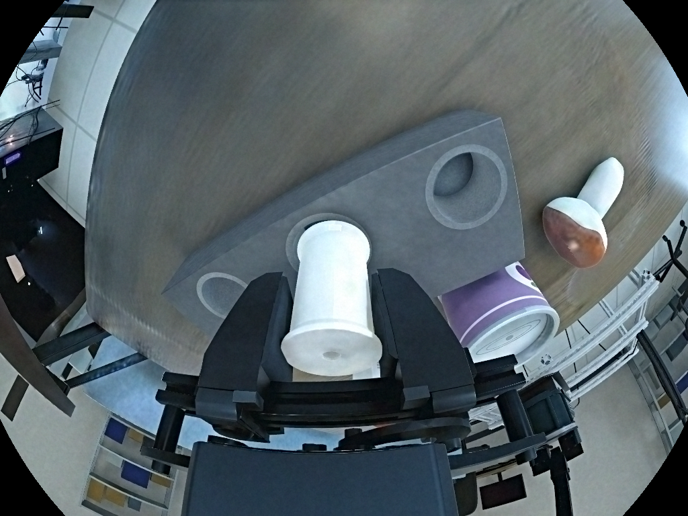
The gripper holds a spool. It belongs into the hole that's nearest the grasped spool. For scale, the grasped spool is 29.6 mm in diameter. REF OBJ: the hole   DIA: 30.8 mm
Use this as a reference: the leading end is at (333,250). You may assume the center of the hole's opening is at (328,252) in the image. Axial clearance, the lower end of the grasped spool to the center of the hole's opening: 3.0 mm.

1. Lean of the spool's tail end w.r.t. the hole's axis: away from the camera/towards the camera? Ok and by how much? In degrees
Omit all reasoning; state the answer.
away, 5°

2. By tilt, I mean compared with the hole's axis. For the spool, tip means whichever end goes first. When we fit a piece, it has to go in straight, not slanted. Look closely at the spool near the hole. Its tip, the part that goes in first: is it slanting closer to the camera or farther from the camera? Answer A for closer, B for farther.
A

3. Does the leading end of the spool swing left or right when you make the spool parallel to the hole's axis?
right

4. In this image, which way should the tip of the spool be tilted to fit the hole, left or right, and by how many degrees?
Right, 2 degrees

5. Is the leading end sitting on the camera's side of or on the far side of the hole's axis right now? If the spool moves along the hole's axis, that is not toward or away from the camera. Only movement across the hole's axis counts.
camera's side
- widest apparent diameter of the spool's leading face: 72 px
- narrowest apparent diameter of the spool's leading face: 56 px
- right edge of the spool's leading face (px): (369,252)
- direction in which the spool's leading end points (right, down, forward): [-0.02, -0.65, 0.76]
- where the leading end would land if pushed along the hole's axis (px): (333,246)
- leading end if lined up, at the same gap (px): (328,256)
